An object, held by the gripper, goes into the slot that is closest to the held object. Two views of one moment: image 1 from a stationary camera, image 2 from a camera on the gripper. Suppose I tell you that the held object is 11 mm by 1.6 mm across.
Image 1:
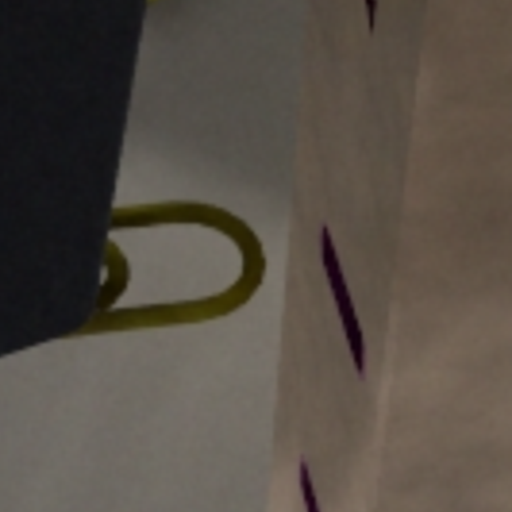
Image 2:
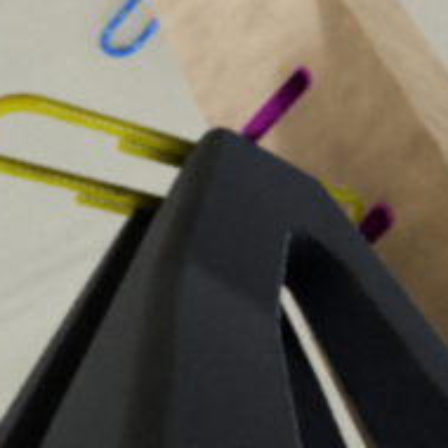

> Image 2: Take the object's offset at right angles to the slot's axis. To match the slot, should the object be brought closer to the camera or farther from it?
Farther
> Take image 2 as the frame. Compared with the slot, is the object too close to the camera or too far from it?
Too close
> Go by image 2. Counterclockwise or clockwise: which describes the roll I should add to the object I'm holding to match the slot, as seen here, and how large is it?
Counterclockwise, 4°.
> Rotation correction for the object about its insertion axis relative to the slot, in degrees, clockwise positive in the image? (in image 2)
-4
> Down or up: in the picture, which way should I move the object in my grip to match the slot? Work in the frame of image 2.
down
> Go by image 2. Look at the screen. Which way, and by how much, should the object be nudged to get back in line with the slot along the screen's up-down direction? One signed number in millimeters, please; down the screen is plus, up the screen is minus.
+1.9 mm
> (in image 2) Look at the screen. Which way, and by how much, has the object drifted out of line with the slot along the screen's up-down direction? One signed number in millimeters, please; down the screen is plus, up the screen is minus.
-1.9 mm
